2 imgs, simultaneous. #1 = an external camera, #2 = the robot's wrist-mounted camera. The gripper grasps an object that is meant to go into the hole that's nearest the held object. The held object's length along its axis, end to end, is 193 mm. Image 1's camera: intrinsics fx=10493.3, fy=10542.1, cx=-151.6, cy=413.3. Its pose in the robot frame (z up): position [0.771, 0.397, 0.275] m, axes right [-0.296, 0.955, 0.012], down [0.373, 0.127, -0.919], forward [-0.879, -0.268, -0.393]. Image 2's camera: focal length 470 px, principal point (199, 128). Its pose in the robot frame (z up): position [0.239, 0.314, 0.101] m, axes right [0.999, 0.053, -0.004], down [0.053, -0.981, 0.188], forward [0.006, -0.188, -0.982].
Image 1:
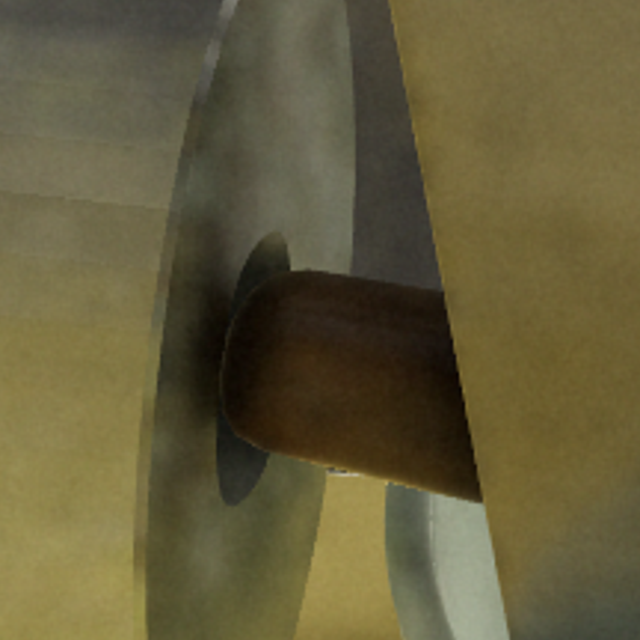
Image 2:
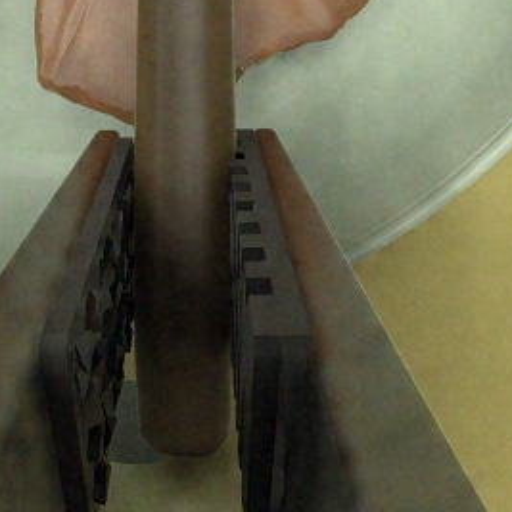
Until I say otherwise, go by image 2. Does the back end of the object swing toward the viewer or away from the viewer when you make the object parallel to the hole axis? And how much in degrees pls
Toward, 5 degrees
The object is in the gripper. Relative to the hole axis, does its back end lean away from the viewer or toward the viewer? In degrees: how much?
Away, 5 degrees
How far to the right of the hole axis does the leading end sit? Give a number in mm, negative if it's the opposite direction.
8
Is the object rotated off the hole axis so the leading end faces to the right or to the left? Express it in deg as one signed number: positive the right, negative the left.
0
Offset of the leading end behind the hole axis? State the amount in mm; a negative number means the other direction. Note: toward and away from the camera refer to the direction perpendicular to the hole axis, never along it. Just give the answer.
-5
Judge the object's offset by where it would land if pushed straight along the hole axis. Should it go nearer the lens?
No
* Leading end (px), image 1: (231, 350)
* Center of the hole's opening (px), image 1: (254, 368)
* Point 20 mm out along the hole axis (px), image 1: (594, 408)
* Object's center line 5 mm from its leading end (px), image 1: (317, 366)
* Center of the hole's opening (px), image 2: (130, 417)
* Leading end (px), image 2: (185, 441)
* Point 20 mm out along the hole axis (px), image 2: (129, 296)
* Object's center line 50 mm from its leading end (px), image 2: (185, 86)
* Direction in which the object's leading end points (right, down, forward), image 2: [0.00, 1.00, 0.10]
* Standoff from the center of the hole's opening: 1 mm
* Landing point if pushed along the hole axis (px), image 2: (184, 444)
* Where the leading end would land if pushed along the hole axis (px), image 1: (222, 349)
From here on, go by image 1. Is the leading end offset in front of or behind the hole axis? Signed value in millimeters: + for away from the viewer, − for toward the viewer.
-10
